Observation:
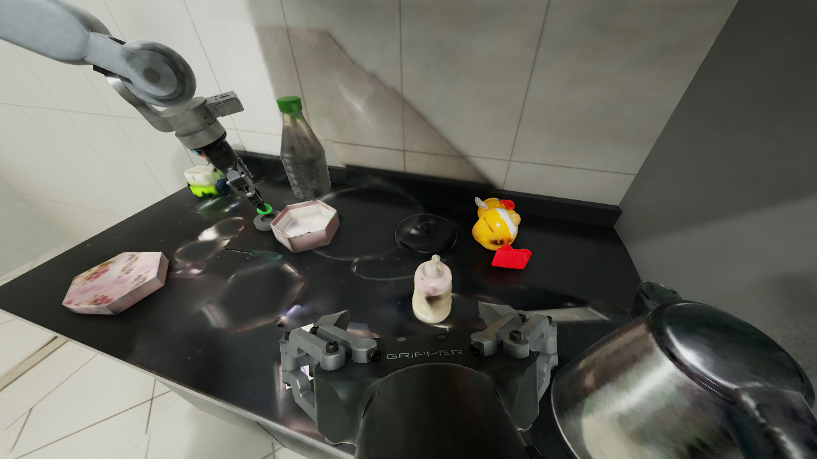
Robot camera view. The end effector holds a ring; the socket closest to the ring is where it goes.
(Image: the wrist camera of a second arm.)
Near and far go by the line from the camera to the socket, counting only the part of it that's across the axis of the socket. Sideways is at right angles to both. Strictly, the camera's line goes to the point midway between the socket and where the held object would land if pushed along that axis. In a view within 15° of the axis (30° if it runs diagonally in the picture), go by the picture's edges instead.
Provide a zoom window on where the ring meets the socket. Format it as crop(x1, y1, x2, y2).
crop(220, 160, 320, 260)
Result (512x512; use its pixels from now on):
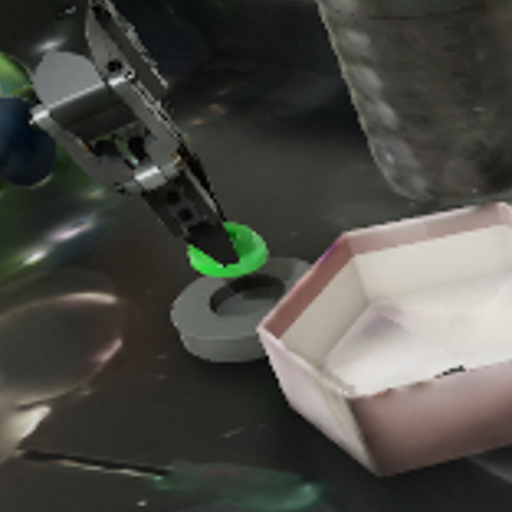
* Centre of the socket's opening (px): (247, 295)
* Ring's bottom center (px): (229, 257)
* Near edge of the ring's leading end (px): (236, 276)
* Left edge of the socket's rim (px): (208, 307)
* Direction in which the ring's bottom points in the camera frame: [-0.19, 0.78, 0.59]
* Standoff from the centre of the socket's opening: 0.0227 m
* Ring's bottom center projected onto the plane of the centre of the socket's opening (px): (245, 295)

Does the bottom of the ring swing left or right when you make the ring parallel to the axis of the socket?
Right

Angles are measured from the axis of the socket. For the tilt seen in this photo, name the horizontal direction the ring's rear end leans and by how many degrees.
Right, 11°

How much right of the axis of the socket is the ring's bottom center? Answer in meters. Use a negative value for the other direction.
-0.0007
